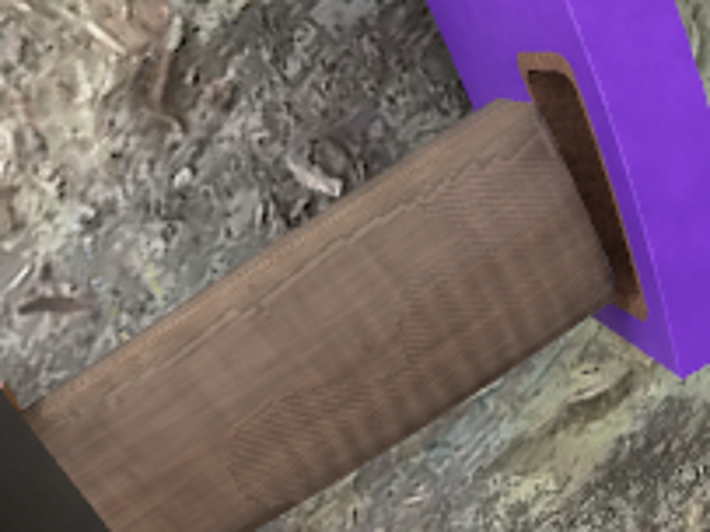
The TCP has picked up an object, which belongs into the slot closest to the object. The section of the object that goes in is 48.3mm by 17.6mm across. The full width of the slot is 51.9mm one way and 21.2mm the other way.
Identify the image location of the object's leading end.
(565, 194)
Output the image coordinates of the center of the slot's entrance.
(586, 186)
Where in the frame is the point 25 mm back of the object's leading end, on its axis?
(473, 255)
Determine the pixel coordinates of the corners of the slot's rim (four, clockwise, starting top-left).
(521, 68), (569, 73), (643, 308), (595, 280)
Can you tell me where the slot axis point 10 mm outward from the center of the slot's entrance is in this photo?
(548, 205)
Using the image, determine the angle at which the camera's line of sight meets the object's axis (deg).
68
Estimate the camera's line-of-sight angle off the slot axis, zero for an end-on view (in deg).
66
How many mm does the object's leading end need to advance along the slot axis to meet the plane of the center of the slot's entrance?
4.4 mm
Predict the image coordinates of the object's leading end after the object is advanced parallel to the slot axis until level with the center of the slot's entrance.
(582, 186)
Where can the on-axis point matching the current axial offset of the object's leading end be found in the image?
(569, 194)
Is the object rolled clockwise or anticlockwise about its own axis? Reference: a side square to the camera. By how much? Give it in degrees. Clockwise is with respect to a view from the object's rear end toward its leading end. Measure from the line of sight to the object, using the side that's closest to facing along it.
25 degrees clockwise
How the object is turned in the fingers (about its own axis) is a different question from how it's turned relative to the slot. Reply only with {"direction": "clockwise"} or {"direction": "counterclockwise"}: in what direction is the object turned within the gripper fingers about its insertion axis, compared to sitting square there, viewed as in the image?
{"direction": "clockwise"}
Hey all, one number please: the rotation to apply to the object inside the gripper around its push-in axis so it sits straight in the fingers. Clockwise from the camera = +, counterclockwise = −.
-3°
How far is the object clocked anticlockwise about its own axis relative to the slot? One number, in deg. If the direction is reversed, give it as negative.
-1
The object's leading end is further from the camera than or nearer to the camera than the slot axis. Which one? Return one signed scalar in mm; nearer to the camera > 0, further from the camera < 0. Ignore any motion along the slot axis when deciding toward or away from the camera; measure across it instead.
-2.1
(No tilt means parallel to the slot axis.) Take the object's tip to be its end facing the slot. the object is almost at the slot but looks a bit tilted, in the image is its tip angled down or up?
its tip is angled up.
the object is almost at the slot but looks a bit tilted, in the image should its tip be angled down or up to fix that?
its tip should be angled down.
